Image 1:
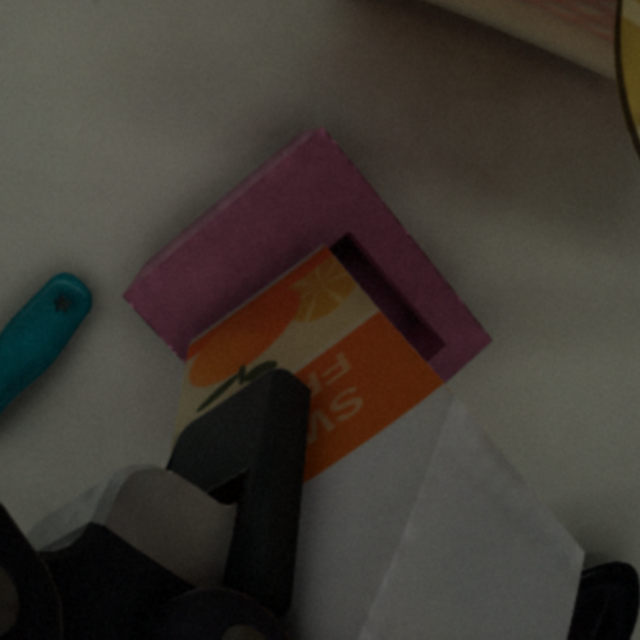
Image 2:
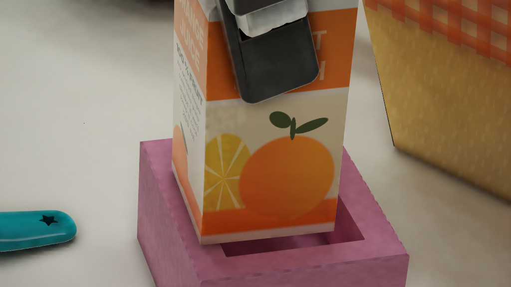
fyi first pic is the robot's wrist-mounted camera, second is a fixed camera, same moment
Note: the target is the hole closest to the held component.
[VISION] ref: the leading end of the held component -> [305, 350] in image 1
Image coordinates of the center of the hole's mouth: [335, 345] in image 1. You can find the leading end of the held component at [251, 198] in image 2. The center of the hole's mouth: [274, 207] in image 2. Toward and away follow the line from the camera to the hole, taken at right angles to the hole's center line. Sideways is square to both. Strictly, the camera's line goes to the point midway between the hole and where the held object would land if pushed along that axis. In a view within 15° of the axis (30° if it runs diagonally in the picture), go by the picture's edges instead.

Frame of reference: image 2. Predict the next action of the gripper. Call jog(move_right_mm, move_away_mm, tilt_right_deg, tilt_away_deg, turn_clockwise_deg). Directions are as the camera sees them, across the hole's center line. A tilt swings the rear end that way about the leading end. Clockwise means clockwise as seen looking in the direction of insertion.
jog(7.1, -2.0, 0, 2, -2)
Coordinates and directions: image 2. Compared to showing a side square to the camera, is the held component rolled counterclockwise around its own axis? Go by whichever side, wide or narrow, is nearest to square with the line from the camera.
yes
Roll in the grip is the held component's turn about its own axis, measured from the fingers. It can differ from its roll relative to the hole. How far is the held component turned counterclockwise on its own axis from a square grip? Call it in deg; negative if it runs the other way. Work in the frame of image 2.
-6
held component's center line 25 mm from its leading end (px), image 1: [323, 398]
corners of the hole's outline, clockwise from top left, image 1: [213, 340], [349, 228], [446, 345], [321, 447]
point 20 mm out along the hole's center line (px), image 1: [352, 378]
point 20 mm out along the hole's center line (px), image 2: [279, 150]
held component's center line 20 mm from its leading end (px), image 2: [255, 142]
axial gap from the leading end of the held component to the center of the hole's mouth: 1 mm
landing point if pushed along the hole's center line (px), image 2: [250, 201]
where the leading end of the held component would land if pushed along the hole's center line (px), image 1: [304, 349]
